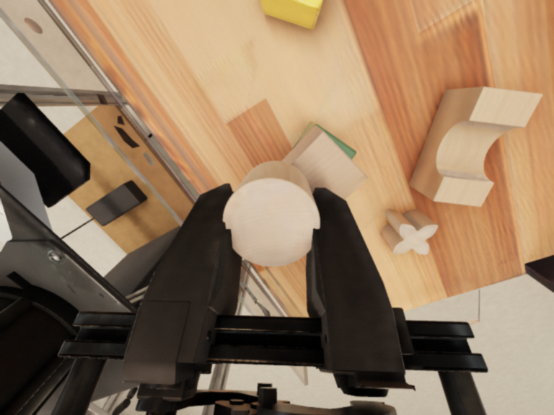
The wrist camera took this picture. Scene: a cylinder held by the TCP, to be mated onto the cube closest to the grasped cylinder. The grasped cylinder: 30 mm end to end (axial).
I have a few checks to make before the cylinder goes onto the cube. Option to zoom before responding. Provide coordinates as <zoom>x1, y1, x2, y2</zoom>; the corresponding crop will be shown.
<zoom>160, 40, 450, 330</zoom>
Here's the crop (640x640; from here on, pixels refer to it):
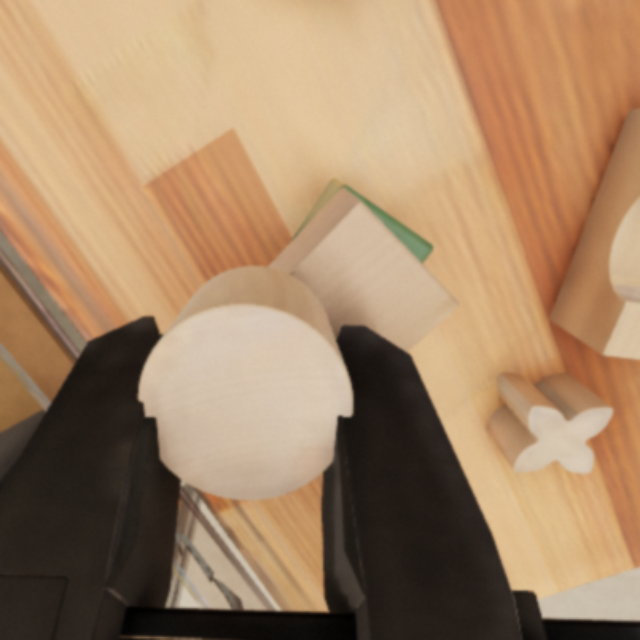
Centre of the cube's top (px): x=358, y=307
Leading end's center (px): x=254, y=341
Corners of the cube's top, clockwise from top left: x=361, y=199, x=463, y=305, x=356, y=397, x=255, y=308
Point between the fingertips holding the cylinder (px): x=251, y=366
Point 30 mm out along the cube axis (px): x=387, y=369
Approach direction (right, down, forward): [0.04, -0.42, 0.91]
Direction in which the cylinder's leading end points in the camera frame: [0.04, -0.35, 0.94]
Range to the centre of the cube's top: 10.3 cm
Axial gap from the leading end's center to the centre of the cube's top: 11.8 mm
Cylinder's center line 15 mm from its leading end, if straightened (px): x=250, y=376

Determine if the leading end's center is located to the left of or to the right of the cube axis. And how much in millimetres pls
Left, 20.8 mm

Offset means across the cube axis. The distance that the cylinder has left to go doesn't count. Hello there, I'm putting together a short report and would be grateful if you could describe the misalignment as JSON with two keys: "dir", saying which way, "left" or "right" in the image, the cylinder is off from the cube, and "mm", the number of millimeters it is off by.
{"dir": "left", "mm": 20.8}

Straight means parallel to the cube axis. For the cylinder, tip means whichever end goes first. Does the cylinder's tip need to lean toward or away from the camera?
It needs to lean toward the camera.

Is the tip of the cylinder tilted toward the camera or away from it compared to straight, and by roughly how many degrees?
Away from the camera, 4°

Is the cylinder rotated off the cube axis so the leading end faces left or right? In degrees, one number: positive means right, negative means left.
-1
